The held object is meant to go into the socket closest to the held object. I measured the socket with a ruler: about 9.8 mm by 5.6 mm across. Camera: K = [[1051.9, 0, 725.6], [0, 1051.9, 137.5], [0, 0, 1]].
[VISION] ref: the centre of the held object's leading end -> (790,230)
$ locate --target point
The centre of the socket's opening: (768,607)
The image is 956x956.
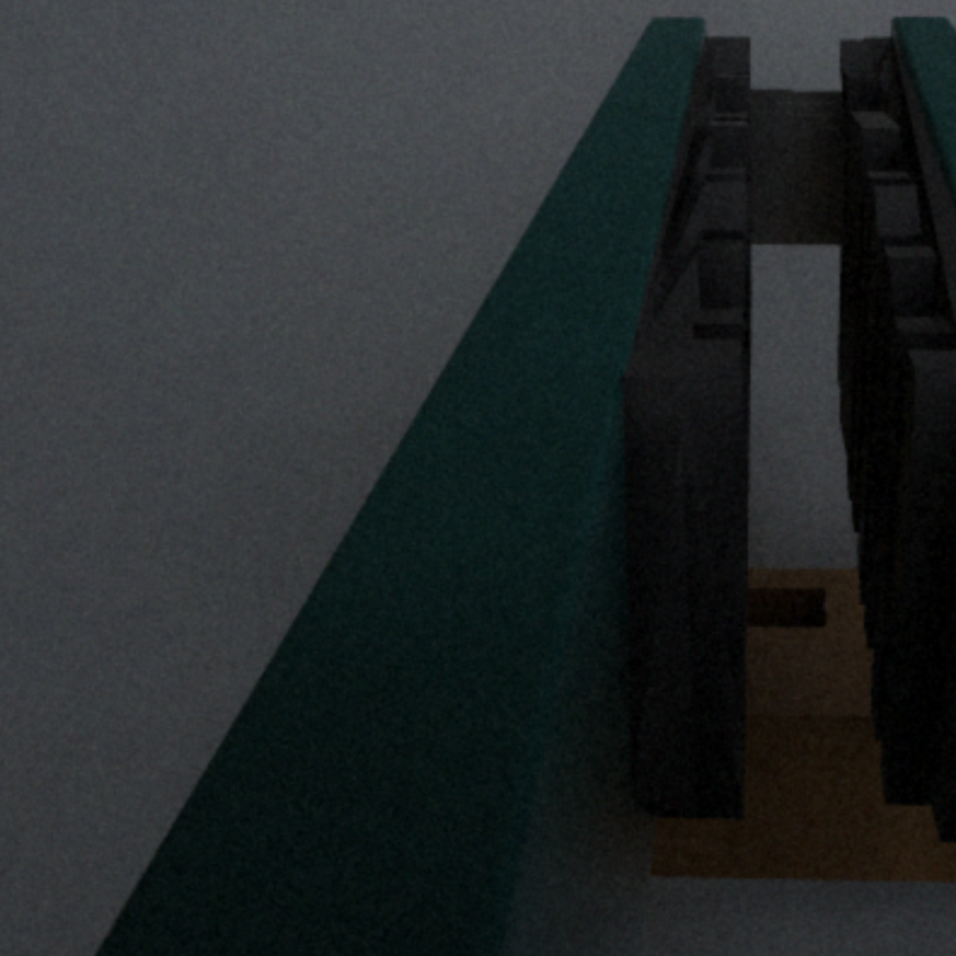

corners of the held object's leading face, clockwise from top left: (738,216), (842,217), (845,245), (735,244)
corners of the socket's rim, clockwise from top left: (713,588), (824,588), (827,627), (709,626)
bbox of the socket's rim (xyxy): [709, 588, 827, 627]
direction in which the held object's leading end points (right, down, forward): [0.02, 0.91, 0.42]
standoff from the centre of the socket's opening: 32.7 mm
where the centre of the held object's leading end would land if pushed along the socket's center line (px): (796,592)
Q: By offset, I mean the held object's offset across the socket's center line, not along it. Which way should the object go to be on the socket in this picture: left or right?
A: left
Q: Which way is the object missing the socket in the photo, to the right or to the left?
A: It's missing it to the right.
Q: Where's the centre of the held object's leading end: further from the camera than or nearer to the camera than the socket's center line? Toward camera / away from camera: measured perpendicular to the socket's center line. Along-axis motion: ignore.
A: further
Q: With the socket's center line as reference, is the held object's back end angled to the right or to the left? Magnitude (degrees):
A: 1.1° right
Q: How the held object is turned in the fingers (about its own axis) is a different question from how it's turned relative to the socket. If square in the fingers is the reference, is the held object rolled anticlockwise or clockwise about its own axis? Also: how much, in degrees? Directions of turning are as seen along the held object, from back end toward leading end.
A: 0.3° clockwise
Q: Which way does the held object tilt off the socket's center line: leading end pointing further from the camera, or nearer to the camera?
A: further
